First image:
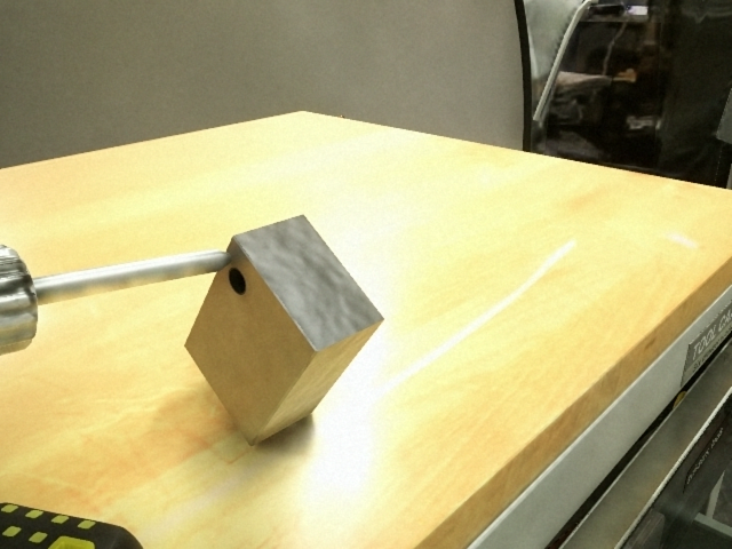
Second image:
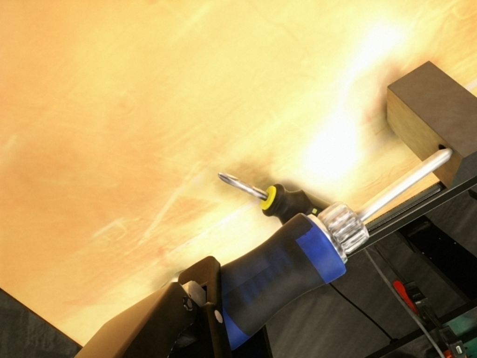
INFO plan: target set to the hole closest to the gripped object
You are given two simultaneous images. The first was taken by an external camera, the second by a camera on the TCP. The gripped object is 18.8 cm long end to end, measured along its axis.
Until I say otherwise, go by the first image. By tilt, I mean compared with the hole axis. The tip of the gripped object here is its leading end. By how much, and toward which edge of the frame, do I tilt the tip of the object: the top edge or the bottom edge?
7.9° toward the top edge
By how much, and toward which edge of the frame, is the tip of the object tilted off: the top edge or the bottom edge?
7.9° toward the bottom edge
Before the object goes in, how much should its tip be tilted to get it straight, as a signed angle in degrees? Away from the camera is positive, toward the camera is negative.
-4.4°
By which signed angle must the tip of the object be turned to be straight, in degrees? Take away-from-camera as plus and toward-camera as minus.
-4.4°
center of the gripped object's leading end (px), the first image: (228, 258)
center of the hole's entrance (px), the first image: (237, 281)
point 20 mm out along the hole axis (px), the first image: (175, 303)
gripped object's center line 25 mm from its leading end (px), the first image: (147, 270)
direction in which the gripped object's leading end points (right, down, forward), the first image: [0.68, -0.14, 0.72]
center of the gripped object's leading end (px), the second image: (450, 150)
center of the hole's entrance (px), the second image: (444, 150)
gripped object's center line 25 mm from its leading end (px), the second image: (408, 179)
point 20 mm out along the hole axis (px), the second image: (407, 171)
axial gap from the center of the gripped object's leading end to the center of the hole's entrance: 0.4 mm
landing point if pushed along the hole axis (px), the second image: (451, 150)
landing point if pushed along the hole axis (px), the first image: (229, 257)
